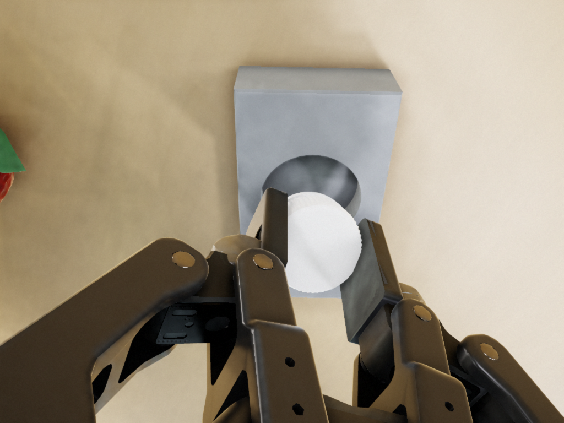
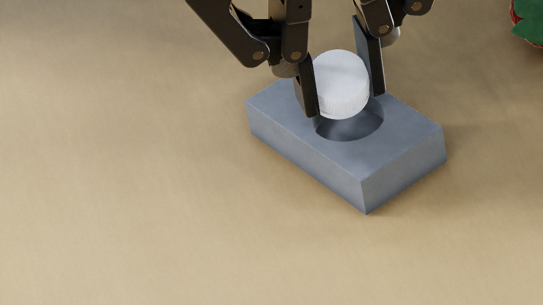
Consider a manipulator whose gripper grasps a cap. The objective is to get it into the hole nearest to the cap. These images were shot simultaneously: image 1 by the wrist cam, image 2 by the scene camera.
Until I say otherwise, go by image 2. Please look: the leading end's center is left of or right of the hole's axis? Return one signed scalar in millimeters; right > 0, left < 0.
-2.8
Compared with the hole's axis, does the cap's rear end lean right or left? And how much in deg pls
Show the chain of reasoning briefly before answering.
Leading end at (337, 91)
10 mm back along its center line: (338, 81)
If it were straight, that would be at (335, 75)
The difference has a component of 2.0 px right
At about 2.04 px/mm, that's 2.0 / 2.04 = 1.0 mm
Its rear end leans asin(1.0 / 10) = 6° that way, so its leading end points left
Answer: right, 6°
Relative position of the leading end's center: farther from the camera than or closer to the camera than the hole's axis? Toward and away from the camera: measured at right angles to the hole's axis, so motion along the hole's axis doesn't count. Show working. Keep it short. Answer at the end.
Image 2: leading end at (337, 91), hole at (348, 117)
Image 1: leading end at (306, 235), hole at (310, 199)
Let g be the gap along the axis, d the offset away from image 2's camera, and s the offset to the right in image 2
s ≈ -2.8 mm
In image 2 it looks 13.5 mm out along the axis: 0.77 g + 0.63 d = 13.5
In image 1 it looks -2.4 mm across the axis (right is positive): -0.65 d - 0.76 s = -2.4
Solving: g = 11.8 mm, d = 7.0 mm
Answer: farther
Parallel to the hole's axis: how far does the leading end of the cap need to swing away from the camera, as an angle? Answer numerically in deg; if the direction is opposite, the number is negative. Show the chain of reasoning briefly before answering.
If it were straight, the cap would be seen about 51° from end-on
It's seen about 28° from end-on
Its rear end leans 51 - 28 = 23° closer to the camera, so its leading end points farther from the camera
Answer: -23
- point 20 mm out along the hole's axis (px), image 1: (313, 233)
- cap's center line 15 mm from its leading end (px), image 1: (316, 247)
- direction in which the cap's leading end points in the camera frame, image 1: [-0.15, -0.21, 0.97]
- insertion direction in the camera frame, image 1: [0.00, -0.58, 0.81]
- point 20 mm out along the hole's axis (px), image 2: (342, 86)
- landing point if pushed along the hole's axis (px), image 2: (340, 109)
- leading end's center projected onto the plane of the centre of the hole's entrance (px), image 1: (305, 215)
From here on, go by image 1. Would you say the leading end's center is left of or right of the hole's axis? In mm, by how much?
left, 2.4 mm
